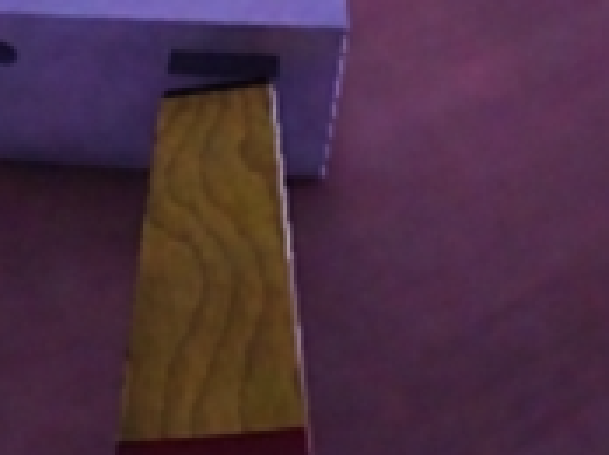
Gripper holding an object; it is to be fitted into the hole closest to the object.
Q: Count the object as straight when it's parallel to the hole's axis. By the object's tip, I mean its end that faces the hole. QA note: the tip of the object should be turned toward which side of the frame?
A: Right
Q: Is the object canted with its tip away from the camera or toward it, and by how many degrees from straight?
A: Tip away from the camera, 16°
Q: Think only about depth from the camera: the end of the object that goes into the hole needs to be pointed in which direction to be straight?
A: Toward the camera
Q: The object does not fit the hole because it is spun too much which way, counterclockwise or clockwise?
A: counterclockwise
